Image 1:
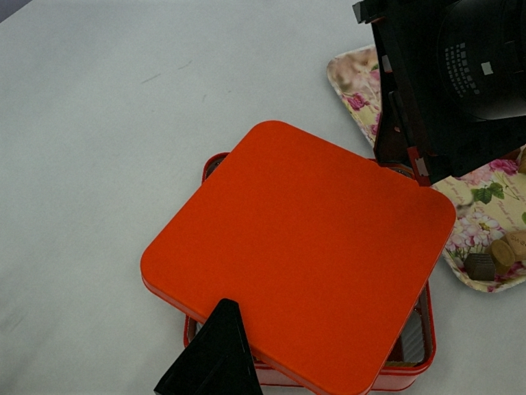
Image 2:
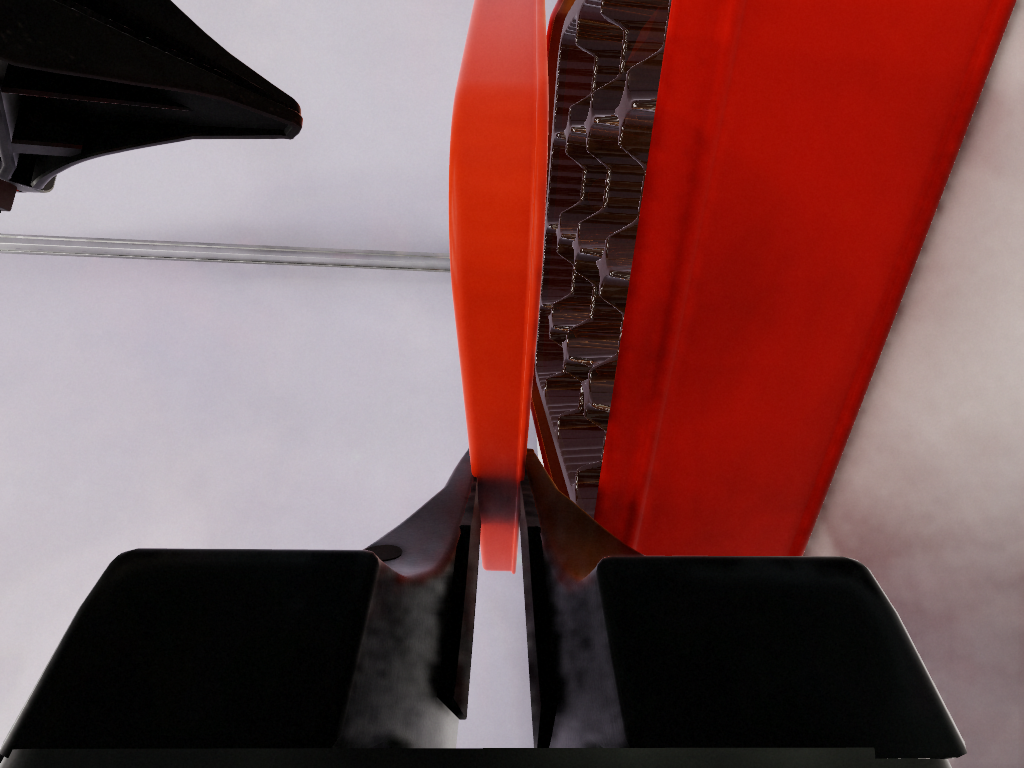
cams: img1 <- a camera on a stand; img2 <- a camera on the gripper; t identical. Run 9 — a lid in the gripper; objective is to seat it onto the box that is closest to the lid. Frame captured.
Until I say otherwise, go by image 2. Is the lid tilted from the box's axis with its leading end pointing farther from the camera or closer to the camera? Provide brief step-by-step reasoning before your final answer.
If it were straight, the lid would be seen about 84° from end-on
It's seen about 89° from end-on
Its rear end leans 89 - 84 = 5° farther from the camera, so its leading end points closer to the camera
Answer: closer
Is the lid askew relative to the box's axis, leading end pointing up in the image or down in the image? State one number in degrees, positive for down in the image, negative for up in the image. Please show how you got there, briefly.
Leading end at (525, 265)
10 mm back along its center line: (499, 265)
If it were straight, that would be at (499, 264)
The difference has a component of 0.3 px down in the image
At about 2.69 px/mm, that's 0.3 / 2.69 = 0.1 mm
Its rear end leans asin(0.1 / 10) = 1° that way, so its leading end points up in the image
Answer: -1
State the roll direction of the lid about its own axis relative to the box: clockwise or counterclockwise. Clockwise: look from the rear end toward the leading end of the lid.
clockwise
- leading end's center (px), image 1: (302, 243)
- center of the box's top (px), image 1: (309, 249)
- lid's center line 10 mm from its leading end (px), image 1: (302, 236)
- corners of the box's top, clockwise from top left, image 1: (205, 150), (414, 159), (440, 372), (180, 359)
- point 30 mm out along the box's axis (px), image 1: (313, 231)
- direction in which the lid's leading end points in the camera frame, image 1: [0.00, 0.60, 0.80]
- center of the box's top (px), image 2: (558, 247)
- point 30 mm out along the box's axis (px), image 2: (480, 244)
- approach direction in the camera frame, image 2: [1.00, 0.02, 0.09]
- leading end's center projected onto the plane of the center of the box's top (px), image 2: (557, 267)
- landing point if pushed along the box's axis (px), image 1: (300, 250)
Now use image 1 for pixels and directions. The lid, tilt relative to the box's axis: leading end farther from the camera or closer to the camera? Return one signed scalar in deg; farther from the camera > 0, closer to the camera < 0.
-5
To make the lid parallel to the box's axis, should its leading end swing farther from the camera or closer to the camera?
farther
